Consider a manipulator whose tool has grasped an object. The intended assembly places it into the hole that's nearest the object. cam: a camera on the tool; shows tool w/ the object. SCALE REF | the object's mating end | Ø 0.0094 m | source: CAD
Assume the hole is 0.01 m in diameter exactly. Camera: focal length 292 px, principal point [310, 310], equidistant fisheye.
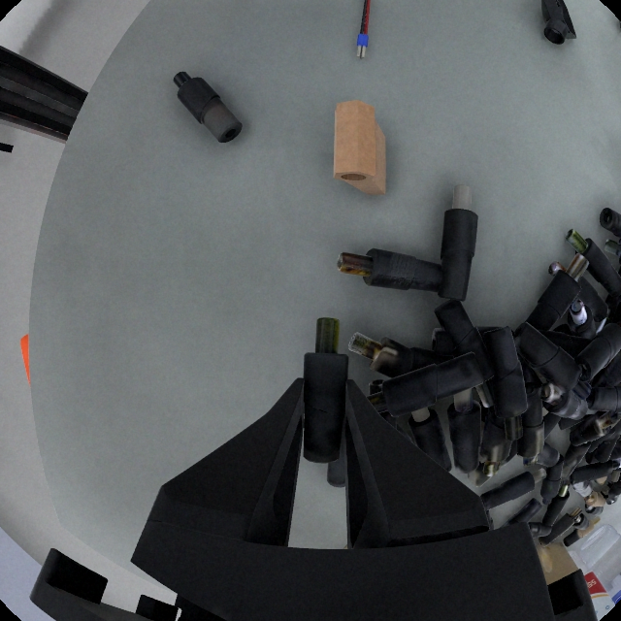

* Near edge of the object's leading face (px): [327, 317]

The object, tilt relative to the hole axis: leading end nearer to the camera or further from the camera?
Further

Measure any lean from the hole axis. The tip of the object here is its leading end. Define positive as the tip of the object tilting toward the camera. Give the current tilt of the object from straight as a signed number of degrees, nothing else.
-20
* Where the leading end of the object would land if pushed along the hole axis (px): [333, 176]
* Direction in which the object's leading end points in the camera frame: [0.05, -0.99, 0.16]
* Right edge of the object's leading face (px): [339, 319]
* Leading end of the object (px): [328, 319]
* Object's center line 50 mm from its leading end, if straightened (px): [322, 425]
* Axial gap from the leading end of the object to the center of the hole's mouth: 57 mm
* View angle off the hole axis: 74°
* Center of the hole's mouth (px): [353, 177]
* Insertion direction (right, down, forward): [0.04, -0.98, -0.19]
